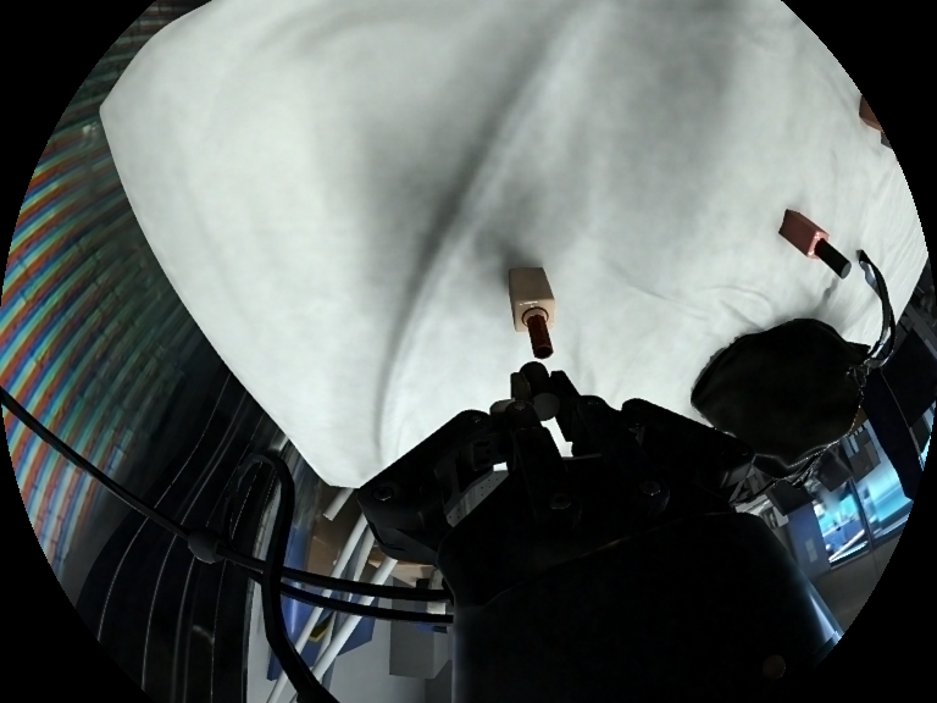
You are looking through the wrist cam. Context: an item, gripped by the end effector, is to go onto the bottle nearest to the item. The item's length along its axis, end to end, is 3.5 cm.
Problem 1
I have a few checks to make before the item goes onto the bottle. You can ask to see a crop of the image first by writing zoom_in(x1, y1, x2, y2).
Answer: zoom_in(460, 330, 590, 460)
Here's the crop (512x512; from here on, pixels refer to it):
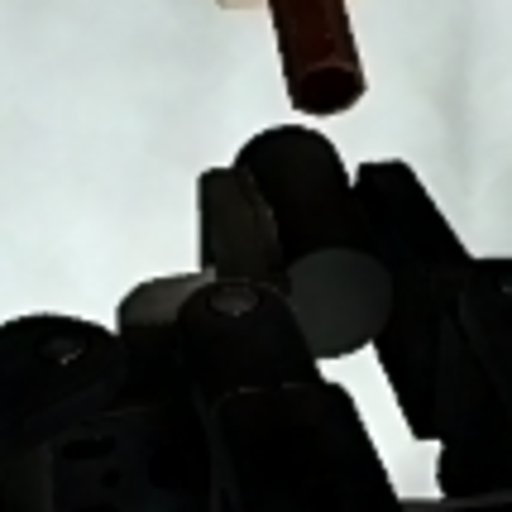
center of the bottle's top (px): [327, 88]
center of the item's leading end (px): [285, 176]
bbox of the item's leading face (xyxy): [228, 123, 341, 226]
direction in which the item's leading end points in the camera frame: [0.01, -0.39, 0.92]
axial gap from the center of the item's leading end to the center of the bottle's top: 13 mm
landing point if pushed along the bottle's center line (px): [273, 109]
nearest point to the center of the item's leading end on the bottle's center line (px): [342, 154]

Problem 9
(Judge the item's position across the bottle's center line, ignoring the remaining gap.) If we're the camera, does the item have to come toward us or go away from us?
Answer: toward us

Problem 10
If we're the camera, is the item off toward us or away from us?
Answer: away from us

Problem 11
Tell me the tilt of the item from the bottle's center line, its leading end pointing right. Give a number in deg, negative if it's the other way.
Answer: -5.2

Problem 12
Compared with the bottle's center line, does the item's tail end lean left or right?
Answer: right

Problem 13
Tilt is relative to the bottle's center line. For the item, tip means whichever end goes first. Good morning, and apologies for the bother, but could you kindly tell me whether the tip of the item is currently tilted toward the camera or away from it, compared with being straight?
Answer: Away

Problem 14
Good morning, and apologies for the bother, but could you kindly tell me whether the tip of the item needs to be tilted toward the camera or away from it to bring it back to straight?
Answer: Toward
